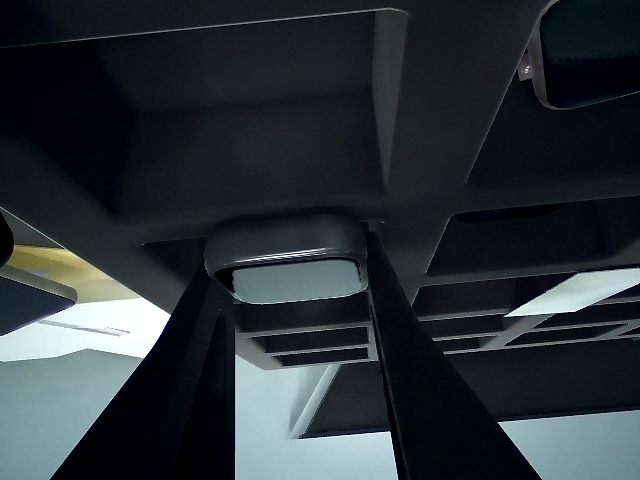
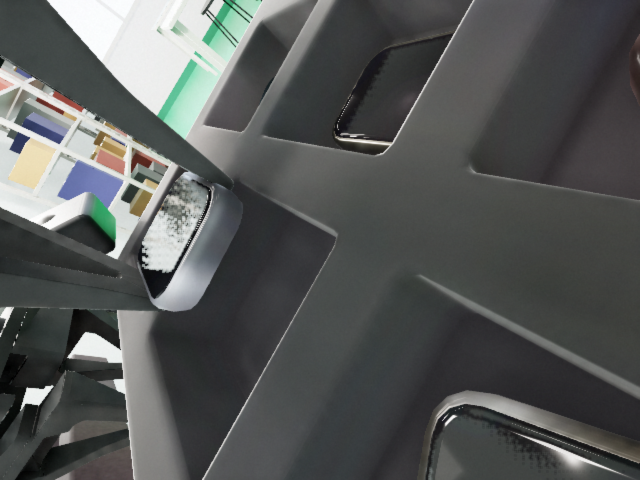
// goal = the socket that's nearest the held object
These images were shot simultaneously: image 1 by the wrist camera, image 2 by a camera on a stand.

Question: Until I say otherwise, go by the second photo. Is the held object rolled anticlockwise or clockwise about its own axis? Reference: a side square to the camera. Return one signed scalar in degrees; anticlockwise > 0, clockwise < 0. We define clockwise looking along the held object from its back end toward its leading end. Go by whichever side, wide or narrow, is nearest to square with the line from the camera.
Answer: -10
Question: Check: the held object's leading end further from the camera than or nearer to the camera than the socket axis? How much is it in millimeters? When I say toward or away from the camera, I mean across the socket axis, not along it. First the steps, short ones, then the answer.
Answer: The second photo: leading end at (203, 242), socket at (217, 296)
The first photo: leading end at (291, 240), socket at (276, 265)
Let g be the gap along the axis, d the offset away from the second photo's camera, and s the offset downward in the second photo
s ≈ -13.5 mm
In the second photo it looks 10.0 mm out along the axis: 0.89 g + 0.46 d + 0.04 s = 10.0
In the first photo it looks -6.1 mm out along the axis: 0.96 g - 0.26 d + 0.11 s = -6.1
Solving: g = 0.9 mm, d = 21.1 mm
Answer: Further, 21.1 mm
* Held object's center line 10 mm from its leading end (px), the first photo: (294, 279)
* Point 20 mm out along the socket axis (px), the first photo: (280, 333)
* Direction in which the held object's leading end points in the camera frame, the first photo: [-0.07, -0.95, 0.31]
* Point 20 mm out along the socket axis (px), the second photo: (139, 274)
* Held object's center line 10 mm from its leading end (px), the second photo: (173, 230)
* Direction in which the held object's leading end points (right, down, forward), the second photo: [0.67, 0.36, 0.65]
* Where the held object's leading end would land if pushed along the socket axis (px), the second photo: (206, 243)
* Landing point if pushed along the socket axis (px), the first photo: (291, 237)
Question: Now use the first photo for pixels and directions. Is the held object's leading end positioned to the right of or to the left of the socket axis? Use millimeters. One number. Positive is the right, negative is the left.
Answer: 4.7
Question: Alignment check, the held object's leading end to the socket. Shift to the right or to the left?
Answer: Left
